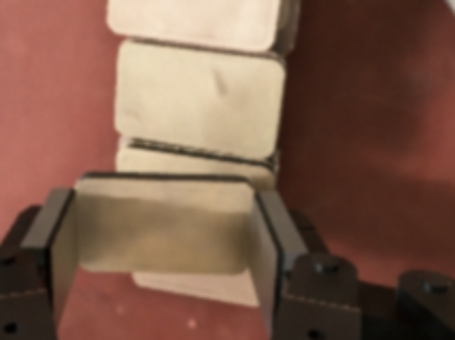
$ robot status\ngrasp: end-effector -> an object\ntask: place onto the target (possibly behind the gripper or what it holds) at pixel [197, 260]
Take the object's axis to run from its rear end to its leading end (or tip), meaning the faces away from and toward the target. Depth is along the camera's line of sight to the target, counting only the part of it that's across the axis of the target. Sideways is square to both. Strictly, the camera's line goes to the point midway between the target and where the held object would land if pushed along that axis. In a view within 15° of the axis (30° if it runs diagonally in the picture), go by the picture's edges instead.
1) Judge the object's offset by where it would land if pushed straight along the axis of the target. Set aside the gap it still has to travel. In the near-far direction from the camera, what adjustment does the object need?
Move it farther from the camera.
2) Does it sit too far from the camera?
No.
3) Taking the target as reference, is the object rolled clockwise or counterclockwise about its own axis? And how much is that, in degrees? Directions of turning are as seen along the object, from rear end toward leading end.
1 degree clockwise
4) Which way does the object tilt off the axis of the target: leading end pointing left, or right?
left
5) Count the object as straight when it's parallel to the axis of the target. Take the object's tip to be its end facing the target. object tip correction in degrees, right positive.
16
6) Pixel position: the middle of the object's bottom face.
[163, 219]
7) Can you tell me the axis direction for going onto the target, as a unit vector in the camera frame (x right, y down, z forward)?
[0.28, -0.24, 0.93]
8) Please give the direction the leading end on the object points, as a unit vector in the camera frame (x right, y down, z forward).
[0.02, -0.33, 0.95]
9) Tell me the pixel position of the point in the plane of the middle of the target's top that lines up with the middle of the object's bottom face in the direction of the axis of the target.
[191, 175]
